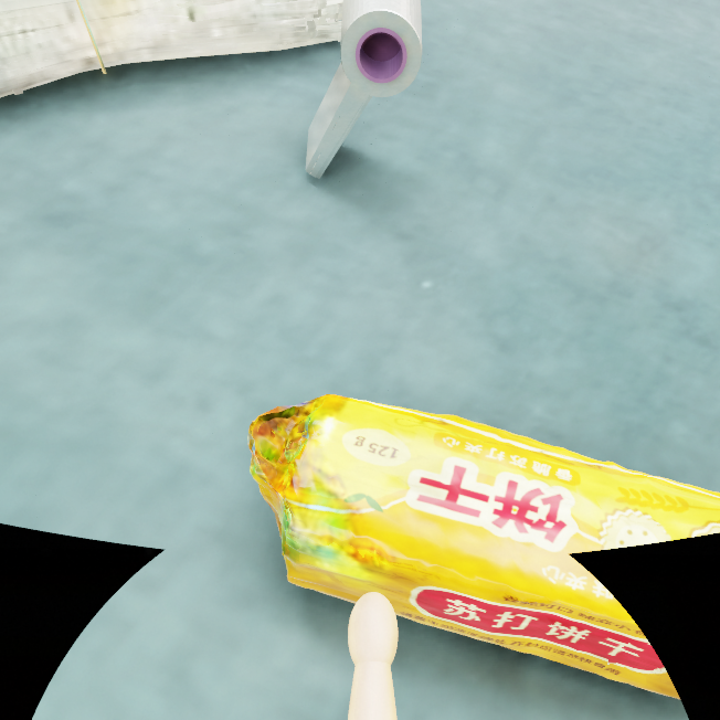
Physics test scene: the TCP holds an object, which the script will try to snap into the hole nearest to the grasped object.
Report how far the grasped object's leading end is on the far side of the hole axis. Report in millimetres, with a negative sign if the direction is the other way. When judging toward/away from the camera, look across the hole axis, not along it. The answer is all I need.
-2

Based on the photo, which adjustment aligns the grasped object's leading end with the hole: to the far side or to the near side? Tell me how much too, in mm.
Far side, 2 mm

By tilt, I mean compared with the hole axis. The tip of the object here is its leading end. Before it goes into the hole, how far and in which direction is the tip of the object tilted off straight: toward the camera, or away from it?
2° away from the camera

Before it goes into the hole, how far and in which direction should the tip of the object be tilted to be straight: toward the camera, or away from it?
2° toward the camera
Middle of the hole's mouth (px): x=381, y=56
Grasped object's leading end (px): x=373, y=593
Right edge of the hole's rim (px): x=402, y=57
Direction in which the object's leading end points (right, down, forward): [-0.01, -0.91, 0.41]
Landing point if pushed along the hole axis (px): x=380, y=50
